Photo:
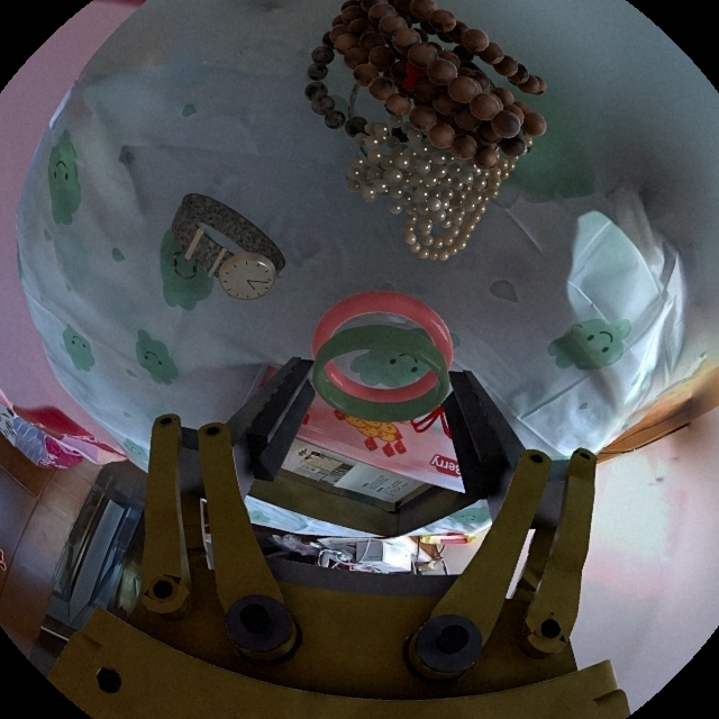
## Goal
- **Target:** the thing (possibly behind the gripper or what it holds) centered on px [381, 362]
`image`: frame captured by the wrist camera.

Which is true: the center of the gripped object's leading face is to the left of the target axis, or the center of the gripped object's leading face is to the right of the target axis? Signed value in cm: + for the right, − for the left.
0.05
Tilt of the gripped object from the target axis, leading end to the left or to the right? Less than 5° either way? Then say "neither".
neither
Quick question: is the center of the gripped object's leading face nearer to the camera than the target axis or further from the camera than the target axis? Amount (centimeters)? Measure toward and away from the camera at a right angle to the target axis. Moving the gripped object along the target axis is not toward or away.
Nearer, 1.05 cm
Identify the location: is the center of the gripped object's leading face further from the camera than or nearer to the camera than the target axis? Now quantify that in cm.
Nearer, 1.05 cm
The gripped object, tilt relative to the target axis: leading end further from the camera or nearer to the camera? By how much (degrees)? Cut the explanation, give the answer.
Nearer, 10°
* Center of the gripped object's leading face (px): (381,370)
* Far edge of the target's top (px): (377,407)
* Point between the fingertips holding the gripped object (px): (380,377)
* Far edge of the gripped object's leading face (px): (378,404)
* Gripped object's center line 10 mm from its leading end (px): (379,386)
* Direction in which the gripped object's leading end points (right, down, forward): [0.13, -0.77, 0.63]
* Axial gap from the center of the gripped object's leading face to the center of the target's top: 1.84 cm
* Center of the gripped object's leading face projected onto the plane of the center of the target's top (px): (383,348)
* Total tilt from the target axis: 10°
